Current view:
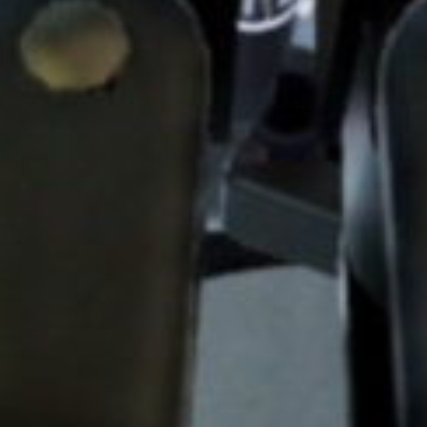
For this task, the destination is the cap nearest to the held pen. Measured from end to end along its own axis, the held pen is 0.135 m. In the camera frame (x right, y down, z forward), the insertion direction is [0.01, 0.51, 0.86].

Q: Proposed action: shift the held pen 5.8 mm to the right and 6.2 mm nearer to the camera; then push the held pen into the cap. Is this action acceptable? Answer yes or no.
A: No. That move goes the wrong way. Move the held pen 5.8 mm to the right and 6.2 mm further from the camera. Then guide it straight in.
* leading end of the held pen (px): (233, 144)
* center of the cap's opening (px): (287, 103)
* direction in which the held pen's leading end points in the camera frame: [0.00, 0.51, 0.86]
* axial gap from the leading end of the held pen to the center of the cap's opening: 0.2 mm
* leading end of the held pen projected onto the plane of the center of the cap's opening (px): (233, 145)
